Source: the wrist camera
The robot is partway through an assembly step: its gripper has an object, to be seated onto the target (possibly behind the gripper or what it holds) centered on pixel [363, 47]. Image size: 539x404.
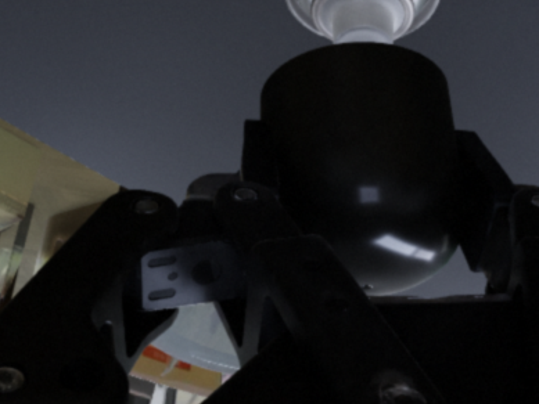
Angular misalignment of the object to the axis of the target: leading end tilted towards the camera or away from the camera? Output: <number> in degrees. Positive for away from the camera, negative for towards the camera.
-2
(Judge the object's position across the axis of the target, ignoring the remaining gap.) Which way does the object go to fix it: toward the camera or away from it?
Away from the camera, 1.4 mm.
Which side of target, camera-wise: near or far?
Near.
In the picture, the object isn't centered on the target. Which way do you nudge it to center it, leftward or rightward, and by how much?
Rightward, 2.4 mm
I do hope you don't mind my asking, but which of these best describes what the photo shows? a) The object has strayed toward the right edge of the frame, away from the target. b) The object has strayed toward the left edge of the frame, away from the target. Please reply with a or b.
b
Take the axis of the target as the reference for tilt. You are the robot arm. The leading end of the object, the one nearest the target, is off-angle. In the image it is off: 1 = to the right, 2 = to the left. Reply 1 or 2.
2
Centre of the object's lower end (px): [354, 100]
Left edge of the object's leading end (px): [261, 105]
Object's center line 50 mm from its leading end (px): [364, 275]
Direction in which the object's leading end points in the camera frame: [0.04, -0.84, 0.54]
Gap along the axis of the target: 20.0 mm
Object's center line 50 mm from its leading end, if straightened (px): [350, 273]
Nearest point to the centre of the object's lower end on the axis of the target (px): [363, 103]
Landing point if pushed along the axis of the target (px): [355, 44]
